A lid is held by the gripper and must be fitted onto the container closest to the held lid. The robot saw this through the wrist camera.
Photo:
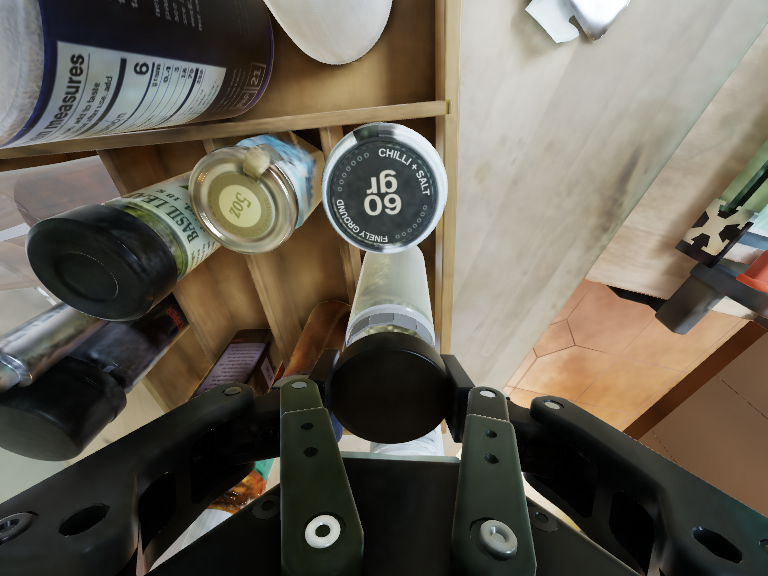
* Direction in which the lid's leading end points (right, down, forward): [0.02, -0.39, 0.92]

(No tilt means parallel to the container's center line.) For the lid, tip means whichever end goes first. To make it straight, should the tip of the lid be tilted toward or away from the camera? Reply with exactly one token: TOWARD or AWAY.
TOWARD

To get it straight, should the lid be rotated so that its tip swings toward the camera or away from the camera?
Toward the camera

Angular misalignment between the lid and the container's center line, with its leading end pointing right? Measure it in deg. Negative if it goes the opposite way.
-1
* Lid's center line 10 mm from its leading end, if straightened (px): (389,398)
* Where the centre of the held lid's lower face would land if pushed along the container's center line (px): (390,353)
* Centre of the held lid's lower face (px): (389,380)
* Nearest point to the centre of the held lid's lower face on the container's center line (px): (388,383)
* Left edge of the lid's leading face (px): (333,378)
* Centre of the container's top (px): (389,357)
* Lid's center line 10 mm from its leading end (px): (389,396)
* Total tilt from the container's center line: 9°
